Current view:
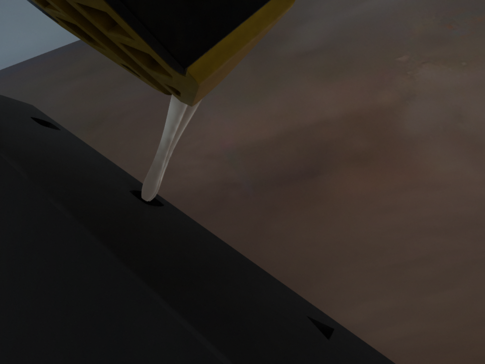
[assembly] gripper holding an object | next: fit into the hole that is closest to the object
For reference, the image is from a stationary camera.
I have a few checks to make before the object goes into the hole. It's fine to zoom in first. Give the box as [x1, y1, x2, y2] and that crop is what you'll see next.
[90, 120, 190, 220]
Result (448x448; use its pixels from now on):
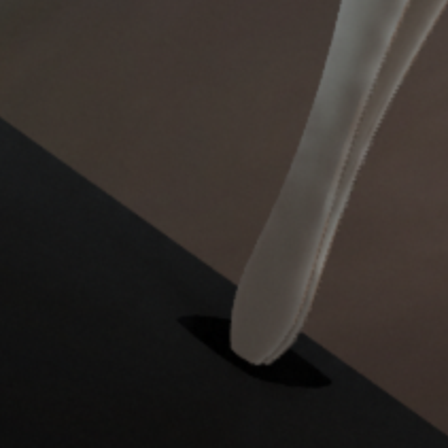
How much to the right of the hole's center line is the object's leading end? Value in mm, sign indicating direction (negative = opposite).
-0.1
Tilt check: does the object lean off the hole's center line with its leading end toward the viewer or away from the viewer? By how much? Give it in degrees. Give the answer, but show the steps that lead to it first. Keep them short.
If it were straight, the object would be seen about 73° from end-on
It's seen about 71° from end-on
Its rear end leans 73 - 71 = 2° toward the viewer, so its leading end points away from the viewer
Answer: 2 deg away
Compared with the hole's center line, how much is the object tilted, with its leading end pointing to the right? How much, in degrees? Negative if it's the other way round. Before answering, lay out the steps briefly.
Leading end at (251, 355)
20 mm back along its center line: (347, 113)
If it were straight, that would be at (364, 119)
The difference has a component of 18.1 px to the left
At about 14.01 px/mm, that's 18.1 / 14.01 = 1.3 mm
Its rear end leans asin(1.3 / 20) = 4° that way, so its leading end points to the right
Answer: 4
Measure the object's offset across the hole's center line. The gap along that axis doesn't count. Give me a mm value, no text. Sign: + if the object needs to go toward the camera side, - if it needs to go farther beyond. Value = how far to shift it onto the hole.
-2.3
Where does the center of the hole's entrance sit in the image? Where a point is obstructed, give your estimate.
(255, 351)
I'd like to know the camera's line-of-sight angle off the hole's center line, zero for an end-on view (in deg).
73
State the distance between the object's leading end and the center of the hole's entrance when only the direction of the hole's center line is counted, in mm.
0.2
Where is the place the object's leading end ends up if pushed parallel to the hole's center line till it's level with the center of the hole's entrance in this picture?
(250, 358)
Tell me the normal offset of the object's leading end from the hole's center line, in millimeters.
2.3
